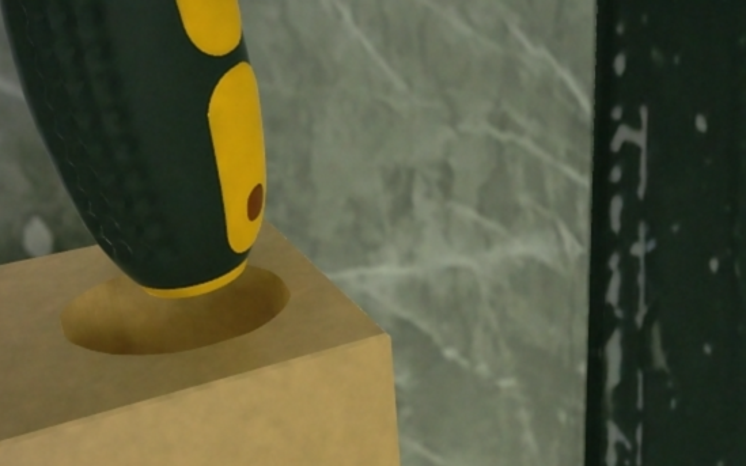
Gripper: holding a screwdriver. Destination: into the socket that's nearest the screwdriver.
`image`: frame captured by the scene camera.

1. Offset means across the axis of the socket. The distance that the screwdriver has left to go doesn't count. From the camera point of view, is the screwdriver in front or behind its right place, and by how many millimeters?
Behind, 2 mm

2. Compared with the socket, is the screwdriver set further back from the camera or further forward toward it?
Further back

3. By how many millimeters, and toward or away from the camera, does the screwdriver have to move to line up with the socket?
2 mm toward the camera.

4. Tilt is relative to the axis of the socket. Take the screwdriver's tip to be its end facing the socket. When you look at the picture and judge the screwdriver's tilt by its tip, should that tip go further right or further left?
The tip should go further left.

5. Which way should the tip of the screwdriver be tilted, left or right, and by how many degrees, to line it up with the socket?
Left, 5 degrees

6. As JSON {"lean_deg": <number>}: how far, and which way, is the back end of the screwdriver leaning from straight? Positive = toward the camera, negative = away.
{"lean_deg": 5}

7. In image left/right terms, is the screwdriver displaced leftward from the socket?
No

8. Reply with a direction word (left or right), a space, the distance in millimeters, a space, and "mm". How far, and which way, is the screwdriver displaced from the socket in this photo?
right 4 mm

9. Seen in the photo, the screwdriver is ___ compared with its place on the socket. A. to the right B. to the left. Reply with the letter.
A
